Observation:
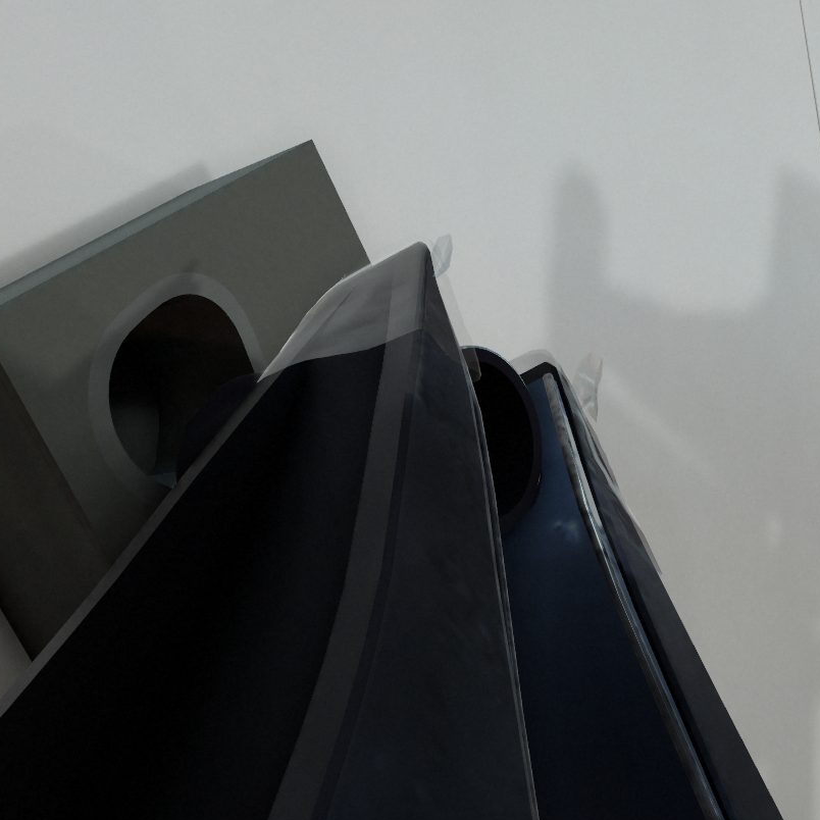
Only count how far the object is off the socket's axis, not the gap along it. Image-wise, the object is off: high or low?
Low
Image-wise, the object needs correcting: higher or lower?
Higher
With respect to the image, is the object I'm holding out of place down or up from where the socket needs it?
down
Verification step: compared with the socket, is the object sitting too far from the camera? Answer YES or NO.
NO
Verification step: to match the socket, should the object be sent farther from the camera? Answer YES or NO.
YES
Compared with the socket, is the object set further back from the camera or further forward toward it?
Further forward
